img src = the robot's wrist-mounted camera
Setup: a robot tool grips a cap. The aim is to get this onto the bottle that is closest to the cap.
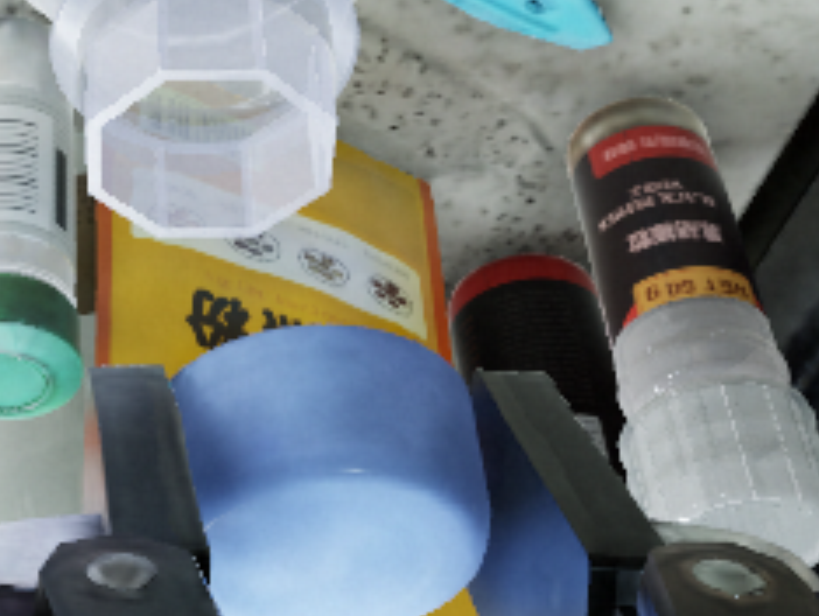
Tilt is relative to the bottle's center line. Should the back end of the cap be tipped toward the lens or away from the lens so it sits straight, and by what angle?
Away from the lens, 1.5°
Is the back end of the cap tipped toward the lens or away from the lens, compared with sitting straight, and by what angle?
Toward the lens, 1.5°
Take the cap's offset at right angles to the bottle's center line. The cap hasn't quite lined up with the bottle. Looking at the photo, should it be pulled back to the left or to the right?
It should be pulled back to the left.
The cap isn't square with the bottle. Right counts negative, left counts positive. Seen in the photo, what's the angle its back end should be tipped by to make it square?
1.7°
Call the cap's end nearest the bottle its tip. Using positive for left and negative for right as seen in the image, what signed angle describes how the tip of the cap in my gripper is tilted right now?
1.7°
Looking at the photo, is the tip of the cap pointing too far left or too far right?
It's pointing too far left.
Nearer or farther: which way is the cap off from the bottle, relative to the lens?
Farther
